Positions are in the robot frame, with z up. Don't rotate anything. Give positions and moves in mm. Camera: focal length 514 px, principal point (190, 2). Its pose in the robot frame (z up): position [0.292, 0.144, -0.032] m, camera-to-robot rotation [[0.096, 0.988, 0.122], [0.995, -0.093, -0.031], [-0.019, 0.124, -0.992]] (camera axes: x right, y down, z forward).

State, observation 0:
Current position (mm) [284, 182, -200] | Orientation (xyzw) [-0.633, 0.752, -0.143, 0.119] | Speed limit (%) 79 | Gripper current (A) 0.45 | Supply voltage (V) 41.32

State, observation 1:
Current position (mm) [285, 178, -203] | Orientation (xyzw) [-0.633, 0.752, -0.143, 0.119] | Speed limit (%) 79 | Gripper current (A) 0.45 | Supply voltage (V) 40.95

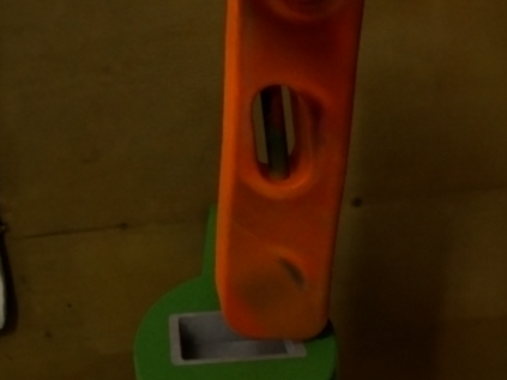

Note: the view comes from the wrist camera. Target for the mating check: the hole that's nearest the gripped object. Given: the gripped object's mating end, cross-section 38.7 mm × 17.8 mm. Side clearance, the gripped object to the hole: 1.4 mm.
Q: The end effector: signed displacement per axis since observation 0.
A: [1, -4, -3]

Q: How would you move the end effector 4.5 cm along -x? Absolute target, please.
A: [240, 178, -203]

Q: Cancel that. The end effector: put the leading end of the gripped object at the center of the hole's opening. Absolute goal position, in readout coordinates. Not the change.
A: [287, 165, -201]
